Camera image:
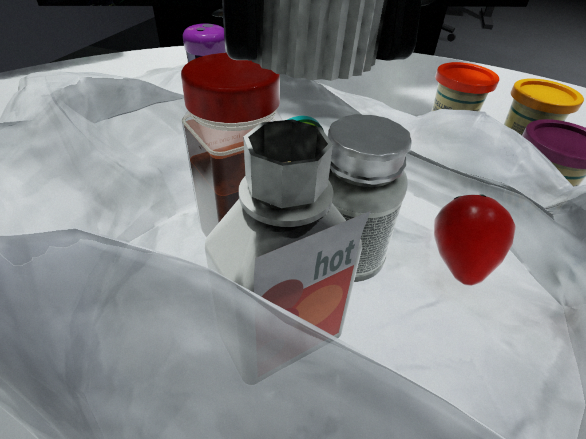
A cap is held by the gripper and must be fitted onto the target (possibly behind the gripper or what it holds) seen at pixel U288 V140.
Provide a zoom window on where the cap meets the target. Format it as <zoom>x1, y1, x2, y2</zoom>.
<zoom>130, 0, 420, 290</zoom>
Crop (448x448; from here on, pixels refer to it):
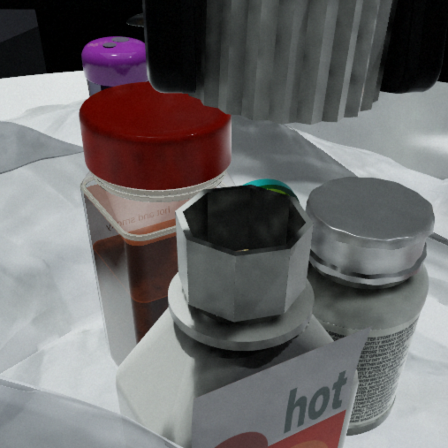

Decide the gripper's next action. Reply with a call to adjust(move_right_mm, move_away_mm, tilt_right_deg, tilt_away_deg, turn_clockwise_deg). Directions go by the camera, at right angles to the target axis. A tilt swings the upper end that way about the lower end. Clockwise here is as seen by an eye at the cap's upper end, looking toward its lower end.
adjust(-5.0, 1.7, -2, 0, 0)
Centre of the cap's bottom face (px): (279, 83)
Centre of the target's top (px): (244, 217)
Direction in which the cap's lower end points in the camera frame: [-0.07, 0.73, 0.68]
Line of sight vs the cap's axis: 71 degrees
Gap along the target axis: 26.6 mm
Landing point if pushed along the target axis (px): (269, 223)
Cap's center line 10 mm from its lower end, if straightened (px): (283, 16)
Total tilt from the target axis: 2 degrees
